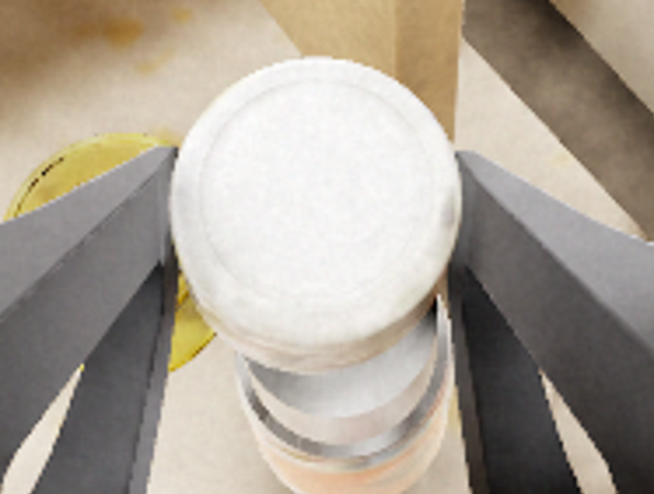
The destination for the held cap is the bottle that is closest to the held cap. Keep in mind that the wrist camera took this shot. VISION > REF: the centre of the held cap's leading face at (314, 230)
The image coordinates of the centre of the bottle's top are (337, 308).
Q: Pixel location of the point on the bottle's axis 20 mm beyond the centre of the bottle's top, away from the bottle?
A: (324, 238)
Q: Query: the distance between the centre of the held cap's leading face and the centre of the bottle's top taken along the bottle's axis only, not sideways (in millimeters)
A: 7
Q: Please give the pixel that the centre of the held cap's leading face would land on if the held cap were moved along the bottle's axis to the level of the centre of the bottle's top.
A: (319, 254)
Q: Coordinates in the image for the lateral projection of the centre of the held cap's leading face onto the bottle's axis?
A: (333, 285)
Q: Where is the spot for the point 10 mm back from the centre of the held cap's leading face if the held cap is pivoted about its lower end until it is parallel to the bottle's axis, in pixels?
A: (307, 191)
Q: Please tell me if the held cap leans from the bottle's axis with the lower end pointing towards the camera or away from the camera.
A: away
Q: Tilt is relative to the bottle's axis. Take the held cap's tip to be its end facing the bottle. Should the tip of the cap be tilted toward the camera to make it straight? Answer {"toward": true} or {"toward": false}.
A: {"toward": true}
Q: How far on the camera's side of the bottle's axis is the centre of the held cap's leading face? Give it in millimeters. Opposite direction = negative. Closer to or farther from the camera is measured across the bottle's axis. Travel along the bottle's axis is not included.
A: -7
